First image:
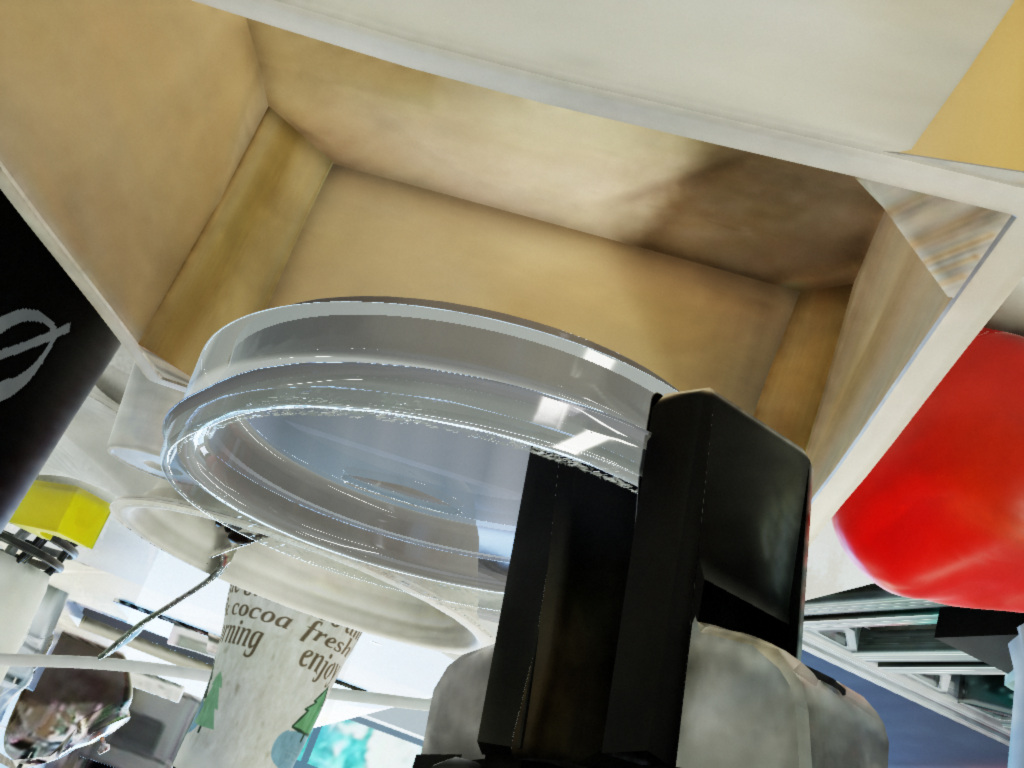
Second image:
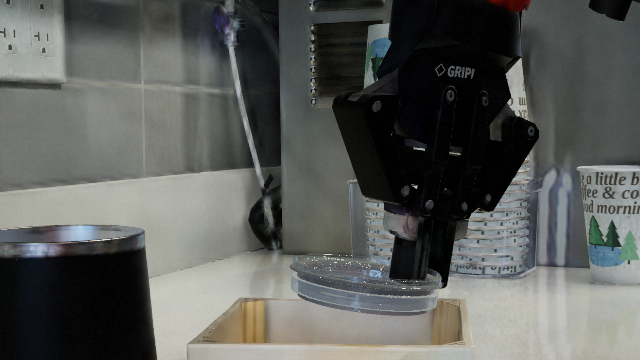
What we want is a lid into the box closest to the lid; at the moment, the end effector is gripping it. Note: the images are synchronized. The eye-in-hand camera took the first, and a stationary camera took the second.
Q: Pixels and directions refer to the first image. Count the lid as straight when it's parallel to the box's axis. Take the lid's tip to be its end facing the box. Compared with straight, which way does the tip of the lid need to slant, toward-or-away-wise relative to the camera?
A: Toward the camera
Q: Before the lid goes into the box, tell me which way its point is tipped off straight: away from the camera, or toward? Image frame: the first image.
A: Away
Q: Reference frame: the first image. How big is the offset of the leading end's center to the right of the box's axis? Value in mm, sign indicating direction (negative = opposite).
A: 11
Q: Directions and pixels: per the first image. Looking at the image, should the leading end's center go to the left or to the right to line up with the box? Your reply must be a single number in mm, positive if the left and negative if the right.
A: 11
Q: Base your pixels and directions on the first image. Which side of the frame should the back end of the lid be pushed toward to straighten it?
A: Left
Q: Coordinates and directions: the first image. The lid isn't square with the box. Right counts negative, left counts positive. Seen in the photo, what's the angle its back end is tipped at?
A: -7.0°
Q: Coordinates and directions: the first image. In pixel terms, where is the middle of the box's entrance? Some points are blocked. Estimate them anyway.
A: (421, 326)
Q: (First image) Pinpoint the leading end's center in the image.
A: (472, 417)
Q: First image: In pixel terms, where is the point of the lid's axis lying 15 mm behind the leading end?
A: (449, 518)
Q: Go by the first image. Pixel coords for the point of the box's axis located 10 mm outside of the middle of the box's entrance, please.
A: (396, 386)
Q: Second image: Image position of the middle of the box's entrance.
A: (341, 320)
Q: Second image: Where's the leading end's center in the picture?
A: (362, 301)
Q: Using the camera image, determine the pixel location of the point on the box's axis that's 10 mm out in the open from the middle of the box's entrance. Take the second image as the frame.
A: (341, 301)
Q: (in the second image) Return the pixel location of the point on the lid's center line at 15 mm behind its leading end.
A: (366, 272)
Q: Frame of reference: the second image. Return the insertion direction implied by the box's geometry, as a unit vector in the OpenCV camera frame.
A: [0.01, 1.00, 0.06]
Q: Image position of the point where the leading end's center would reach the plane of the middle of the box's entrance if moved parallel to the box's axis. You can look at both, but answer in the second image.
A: (362, 321)
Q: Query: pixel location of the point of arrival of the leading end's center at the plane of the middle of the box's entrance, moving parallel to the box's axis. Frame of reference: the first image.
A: (496, 353)
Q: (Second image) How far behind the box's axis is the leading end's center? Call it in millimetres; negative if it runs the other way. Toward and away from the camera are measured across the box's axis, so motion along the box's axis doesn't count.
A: -3
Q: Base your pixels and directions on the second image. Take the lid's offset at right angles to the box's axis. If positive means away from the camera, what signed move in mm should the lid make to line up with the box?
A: +3 mm
